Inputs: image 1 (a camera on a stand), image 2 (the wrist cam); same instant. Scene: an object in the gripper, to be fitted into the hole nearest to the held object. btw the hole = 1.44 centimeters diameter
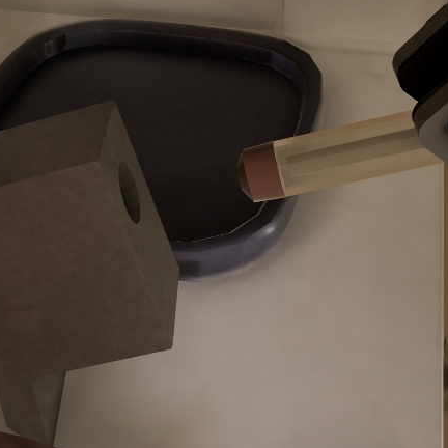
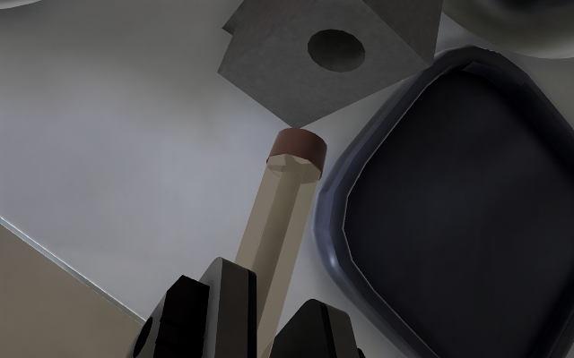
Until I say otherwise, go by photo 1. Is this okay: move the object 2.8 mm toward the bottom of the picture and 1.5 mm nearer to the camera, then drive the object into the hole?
Not yet. That move goes the wrong way. Move the object 2.8 mm toward the top of the picture and 1.5 mm nearer to the camera. Then push it straight in.
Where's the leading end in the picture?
(239, 177)
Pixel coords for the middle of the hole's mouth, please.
(129, 192)
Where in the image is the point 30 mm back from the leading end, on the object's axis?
(374, 147)
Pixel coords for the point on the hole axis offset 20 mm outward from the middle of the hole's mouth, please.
(214, 171)
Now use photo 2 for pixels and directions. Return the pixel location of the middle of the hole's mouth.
(336, 51)
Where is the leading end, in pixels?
(303, 136)
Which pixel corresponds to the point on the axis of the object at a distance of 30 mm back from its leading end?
(267, 256)
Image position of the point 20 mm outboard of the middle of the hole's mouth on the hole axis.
(318, 114)
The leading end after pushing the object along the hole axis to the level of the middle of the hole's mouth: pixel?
(327, 56)
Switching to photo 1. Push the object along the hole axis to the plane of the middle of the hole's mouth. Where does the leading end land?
(134, 204)
